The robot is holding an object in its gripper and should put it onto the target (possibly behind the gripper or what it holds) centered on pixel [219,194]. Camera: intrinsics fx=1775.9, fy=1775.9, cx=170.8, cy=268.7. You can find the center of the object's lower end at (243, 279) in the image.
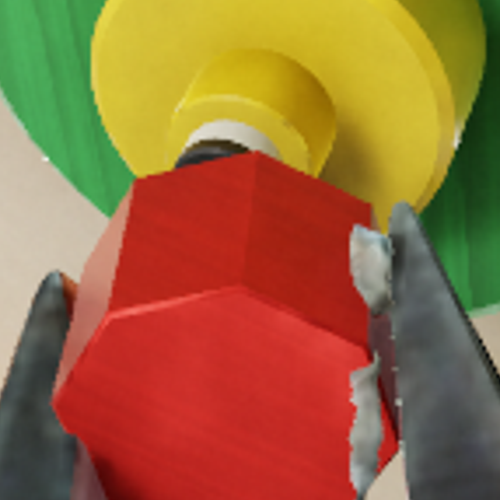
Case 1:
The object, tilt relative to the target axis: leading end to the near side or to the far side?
far side

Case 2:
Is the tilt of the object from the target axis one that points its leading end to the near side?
no

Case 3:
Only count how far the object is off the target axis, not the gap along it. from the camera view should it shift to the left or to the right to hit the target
to the left

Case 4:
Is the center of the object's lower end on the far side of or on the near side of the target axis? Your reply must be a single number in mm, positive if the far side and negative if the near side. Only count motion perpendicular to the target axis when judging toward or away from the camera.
-5.0

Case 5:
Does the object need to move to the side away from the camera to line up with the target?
Yes

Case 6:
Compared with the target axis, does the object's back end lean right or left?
right

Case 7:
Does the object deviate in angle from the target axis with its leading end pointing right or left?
left

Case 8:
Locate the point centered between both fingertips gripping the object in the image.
(238, 285)

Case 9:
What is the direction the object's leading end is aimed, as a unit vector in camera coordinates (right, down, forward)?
[0.11, -0.61, 0.79]

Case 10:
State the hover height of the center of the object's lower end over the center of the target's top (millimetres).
12.1 mm

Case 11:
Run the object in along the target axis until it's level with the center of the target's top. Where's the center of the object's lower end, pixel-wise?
(295, 174)
